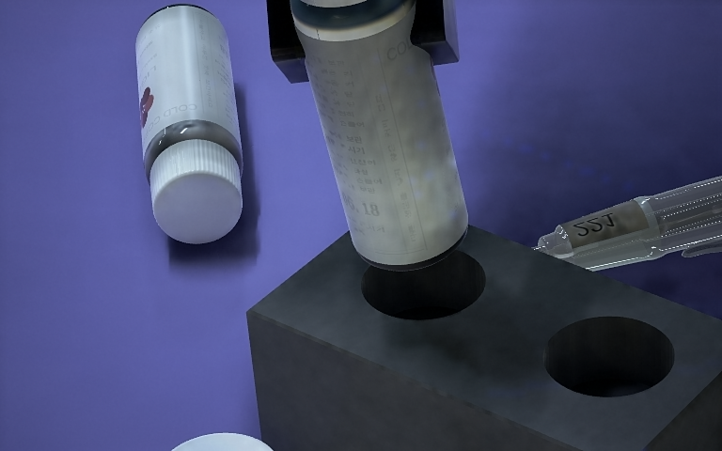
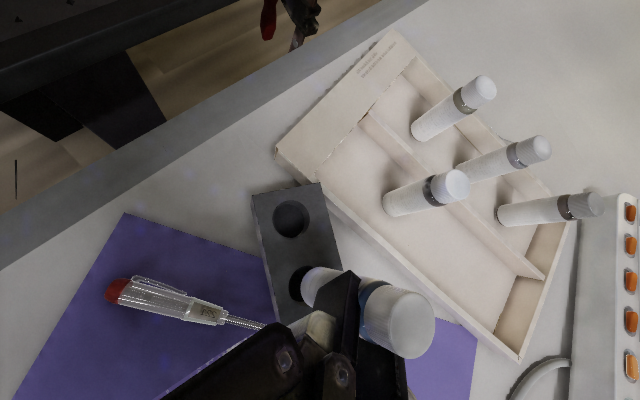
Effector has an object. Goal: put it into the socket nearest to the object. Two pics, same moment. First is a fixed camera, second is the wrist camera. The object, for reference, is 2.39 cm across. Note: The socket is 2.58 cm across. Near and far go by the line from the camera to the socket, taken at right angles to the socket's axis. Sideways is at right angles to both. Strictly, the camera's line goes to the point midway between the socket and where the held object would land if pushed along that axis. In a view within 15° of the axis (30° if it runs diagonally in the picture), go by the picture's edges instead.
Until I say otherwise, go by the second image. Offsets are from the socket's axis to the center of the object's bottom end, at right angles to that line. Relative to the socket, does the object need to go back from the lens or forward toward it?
Forward toward the lens, 1.9 mm.
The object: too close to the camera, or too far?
Too far
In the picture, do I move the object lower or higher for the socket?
Move it lower in the picture.
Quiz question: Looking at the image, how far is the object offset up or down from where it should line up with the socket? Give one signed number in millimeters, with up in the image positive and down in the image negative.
+2.3 mm
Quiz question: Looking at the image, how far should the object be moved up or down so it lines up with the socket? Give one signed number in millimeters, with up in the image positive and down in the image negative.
-2.3 mm
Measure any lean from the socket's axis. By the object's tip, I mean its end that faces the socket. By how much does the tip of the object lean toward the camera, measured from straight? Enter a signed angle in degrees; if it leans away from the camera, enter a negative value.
8°
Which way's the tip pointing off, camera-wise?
Toward the camera.
